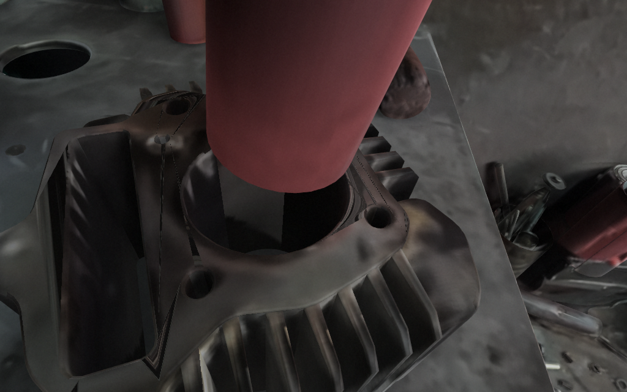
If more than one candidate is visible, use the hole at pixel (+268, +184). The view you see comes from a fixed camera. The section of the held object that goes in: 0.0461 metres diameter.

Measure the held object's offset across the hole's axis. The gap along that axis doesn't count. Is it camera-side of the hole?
No.
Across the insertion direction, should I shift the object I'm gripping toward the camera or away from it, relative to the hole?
I should shift it toward the camera.
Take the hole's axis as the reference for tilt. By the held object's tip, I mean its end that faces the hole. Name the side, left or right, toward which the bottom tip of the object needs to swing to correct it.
right
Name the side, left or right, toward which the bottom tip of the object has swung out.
left
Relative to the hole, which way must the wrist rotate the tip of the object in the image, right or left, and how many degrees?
Right, 8 degrees
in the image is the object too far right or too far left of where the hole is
too far right
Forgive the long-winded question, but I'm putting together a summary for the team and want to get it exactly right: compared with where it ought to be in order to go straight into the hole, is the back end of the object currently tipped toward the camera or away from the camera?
Toward
